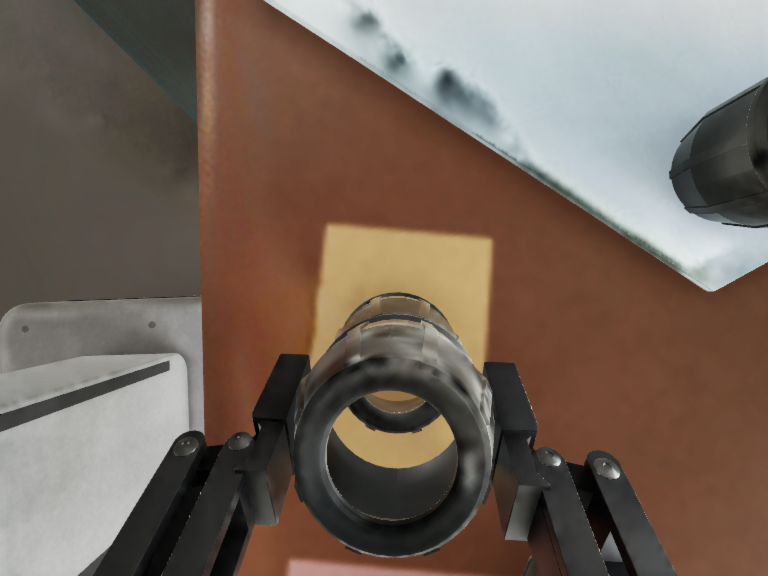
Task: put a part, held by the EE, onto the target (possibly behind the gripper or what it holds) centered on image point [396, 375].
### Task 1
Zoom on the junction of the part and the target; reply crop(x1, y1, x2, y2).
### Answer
crop(240, 266, 550, 576)
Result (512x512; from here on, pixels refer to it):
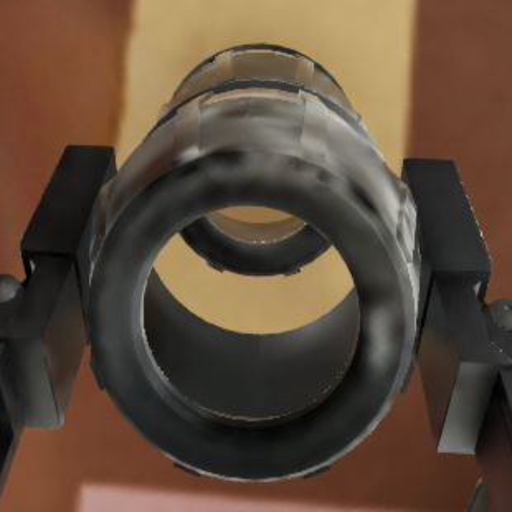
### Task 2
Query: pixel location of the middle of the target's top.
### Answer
(259, 180)
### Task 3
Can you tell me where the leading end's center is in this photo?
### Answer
(257, 215)
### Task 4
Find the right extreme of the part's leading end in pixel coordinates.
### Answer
(396, 217)
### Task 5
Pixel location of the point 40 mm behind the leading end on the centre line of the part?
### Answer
(250, 299)
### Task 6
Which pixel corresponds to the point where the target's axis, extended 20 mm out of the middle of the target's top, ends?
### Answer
(259, 209)
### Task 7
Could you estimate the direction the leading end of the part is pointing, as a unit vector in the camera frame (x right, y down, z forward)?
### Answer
[0.05, 0.03, 1.00]
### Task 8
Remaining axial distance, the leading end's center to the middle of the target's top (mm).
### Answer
Can't tell exactly when looking along the axis: probably 0 to 4 mm. A look from the side would help.
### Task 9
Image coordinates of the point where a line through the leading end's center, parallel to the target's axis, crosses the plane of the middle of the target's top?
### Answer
(257, 213)
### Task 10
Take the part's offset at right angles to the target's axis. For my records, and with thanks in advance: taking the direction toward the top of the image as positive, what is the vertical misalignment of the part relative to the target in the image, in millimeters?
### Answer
-5.7 mm
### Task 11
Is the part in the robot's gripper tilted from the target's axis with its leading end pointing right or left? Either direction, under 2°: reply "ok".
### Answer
ok
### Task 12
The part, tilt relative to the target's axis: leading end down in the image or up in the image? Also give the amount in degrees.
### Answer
down, 1.6°
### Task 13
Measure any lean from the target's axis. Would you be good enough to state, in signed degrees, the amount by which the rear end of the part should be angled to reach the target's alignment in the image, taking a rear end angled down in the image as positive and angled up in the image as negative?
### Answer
+1.6°
